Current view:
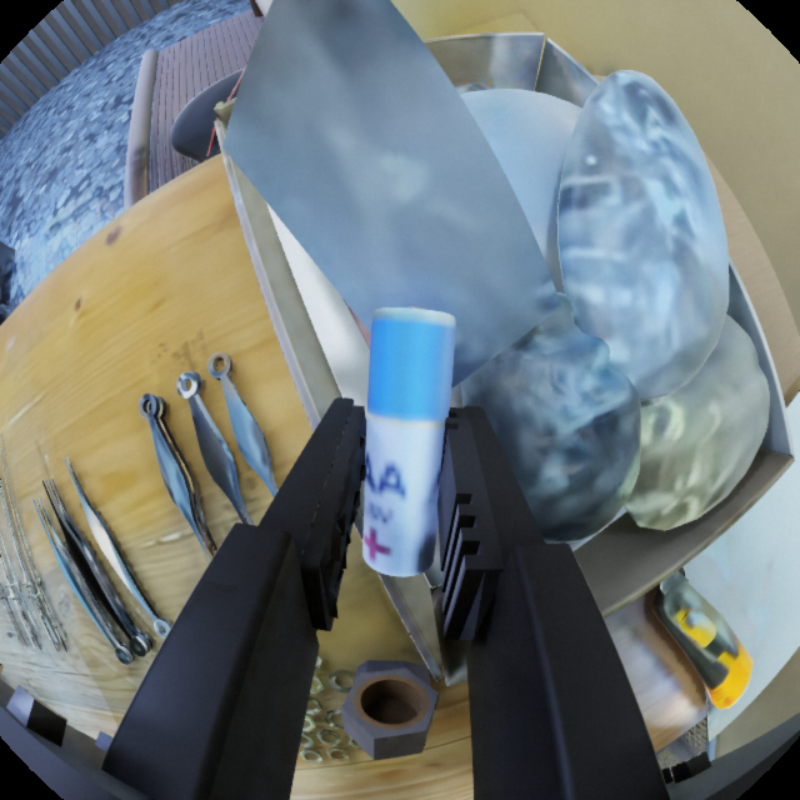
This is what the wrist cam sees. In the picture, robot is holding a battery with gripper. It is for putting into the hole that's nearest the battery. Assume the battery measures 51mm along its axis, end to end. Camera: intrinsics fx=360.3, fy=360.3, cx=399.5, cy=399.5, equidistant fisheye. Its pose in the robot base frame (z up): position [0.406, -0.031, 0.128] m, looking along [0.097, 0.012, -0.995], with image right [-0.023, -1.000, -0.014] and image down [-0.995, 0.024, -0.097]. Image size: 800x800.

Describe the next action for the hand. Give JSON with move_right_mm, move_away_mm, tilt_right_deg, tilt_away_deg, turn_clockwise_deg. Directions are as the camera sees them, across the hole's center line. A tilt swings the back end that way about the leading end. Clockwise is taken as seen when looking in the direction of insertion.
{"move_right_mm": 0.4, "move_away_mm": -1.8, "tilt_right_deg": -1, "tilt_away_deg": -1, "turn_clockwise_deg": 0}
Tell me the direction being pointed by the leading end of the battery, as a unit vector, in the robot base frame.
[-0.96, 0.09, -0.26]
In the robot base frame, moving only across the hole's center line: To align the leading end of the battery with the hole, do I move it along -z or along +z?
+z
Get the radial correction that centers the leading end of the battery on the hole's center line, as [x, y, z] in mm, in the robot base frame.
[-0.5, -0.4, 1.7]
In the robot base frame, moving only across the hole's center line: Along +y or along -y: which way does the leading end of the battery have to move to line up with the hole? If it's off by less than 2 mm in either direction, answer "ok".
ok
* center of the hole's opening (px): [391, 701]
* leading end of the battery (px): [397, 560]
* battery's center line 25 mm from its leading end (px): [406, 449]
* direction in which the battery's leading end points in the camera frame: [-0.06, 0.98, 0.16]
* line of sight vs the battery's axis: 55 deg
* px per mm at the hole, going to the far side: 2.6
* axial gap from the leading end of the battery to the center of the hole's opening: 54 mm
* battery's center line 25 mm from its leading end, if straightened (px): [403, 449]
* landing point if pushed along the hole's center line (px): [390, 696]
